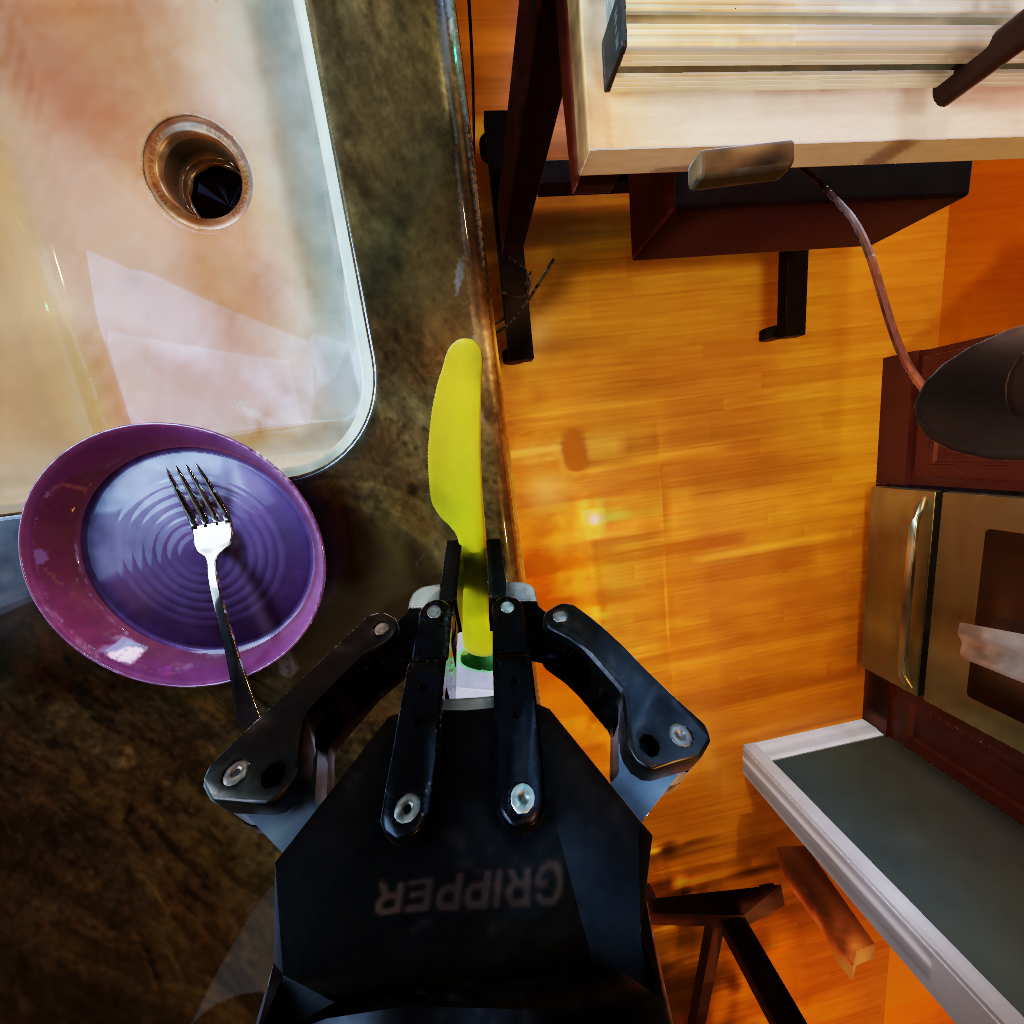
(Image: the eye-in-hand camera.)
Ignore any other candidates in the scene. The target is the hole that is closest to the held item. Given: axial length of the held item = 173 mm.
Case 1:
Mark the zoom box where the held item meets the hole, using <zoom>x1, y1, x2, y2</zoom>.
<zoom>400, 550, 560, 710</zoom>
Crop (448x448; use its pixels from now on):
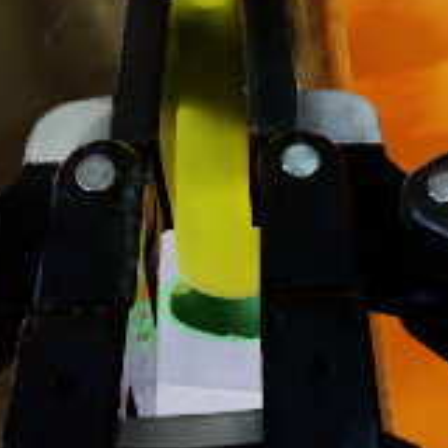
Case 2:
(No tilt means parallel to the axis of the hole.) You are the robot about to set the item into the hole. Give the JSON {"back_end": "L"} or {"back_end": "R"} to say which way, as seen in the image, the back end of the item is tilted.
{"back_end": "L"}
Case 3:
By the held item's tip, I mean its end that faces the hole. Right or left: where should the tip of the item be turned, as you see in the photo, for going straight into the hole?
left
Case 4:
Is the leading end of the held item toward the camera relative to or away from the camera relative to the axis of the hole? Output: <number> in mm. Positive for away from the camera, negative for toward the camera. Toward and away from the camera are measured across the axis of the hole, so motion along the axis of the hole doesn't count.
-3.4
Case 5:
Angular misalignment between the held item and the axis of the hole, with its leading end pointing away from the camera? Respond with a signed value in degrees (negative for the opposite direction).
-1
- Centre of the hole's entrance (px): (233, 306)
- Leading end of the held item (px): (232, 291)
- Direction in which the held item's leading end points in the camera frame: [0.00, 0.83, 0.56]
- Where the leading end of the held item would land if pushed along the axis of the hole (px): (229, 319)
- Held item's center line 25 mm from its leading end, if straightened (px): (243, 220)
